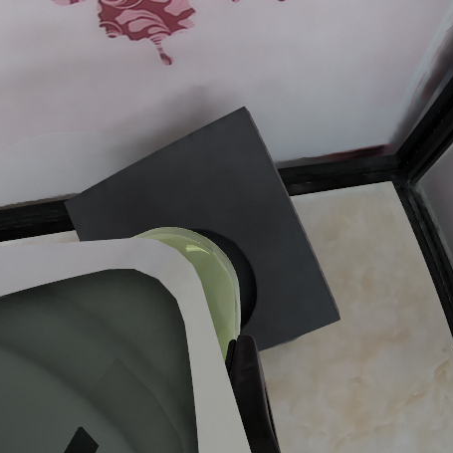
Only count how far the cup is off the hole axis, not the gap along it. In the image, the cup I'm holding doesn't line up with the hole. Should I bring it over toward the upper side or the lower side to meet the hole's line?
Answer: lower
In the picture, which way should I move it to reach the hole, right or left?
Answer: right
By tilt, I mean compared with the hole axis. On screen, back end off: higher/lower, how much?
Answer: Lower, 11.7°
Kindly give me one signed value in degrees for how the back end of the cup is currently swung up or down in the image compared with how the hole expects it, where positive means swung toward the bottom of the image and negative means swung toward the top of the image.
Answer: +11.7°
